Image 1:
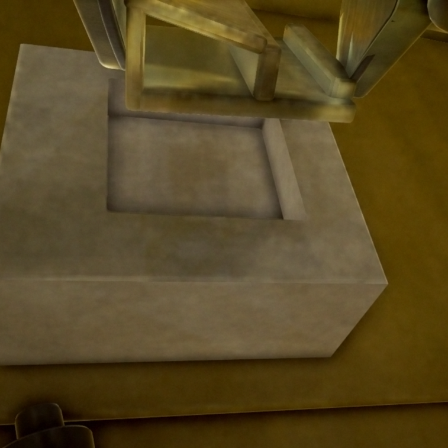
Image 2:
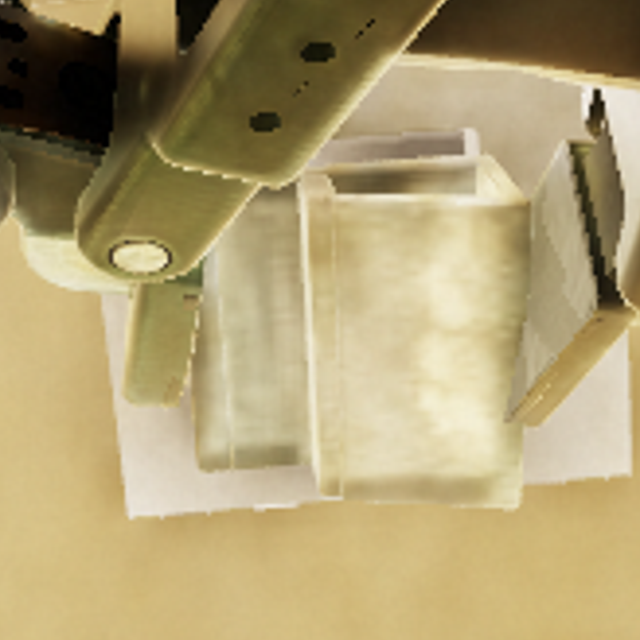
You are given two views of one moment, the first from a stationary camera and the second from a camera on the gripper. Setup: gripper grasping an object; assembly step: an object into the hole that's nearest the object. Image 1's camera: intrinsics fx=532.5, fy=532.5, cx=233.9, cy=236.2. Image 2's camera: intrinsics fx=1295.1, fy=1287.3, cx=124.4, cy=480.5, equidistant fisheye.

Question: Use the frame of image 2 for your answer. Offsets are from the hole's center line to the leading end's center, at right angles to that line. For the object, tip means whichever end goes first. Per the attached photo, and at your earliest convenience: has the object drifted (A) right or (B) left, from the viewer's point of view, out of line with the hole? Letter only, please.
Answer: B

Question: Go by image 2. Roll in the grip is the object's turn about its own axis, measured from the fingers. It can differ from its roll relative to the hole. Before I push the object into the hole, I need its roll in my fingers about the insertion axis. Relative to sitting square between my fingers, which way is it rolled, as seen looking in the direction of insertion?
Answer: Counterclockwise

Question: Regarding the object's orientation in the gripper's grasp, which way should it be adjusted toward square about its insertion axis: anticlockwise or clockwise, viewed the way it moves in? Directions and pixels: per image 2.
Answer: Clockwise

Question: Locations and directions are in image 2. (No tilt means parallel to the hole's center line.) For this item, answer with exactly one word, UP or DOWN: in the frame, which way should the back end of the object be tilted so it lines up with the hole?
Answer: UP

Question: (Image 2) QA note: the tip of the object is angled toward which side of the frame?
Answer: Left

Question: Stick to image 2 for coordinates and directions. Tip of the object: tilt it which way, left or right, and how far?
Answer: 5° to the right

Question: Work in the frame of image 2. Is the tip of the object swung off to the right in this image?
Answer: No.

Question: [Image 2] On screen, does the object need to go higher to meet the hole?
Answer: Yes

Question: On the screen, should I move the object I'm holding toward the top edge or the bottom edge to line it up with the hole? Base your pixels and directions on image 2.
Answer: top

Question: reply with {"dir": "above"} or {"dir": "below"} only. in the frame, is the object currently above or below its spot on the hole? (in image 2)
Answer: {"dir": "below"}
